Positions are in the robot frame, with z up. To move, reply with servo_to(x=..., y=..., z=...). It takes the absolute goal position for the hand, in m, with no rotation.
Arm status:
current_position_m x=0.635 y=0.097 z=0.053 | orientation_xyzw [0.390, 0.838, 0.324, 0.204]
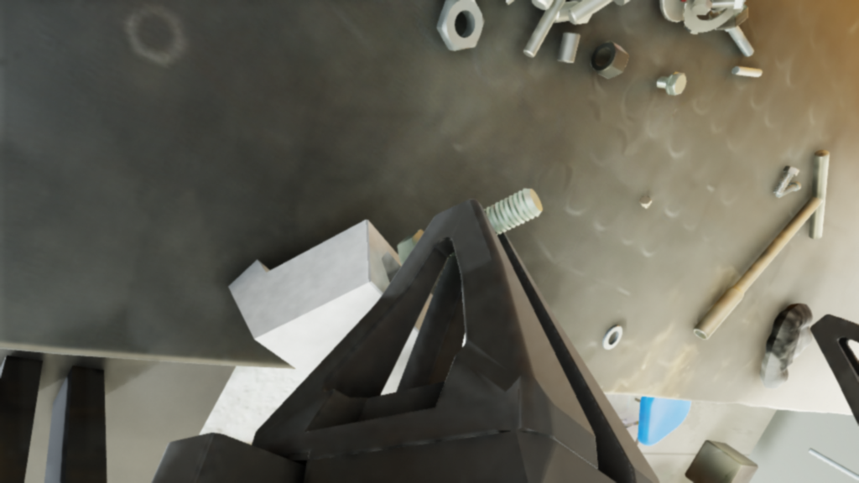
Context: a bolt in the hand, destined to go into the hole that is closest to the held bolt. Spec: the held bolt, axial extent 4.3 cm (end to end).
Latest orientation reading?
[0.390, 0.838, 0.324, 0.204]
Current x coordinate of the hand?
0.635 m
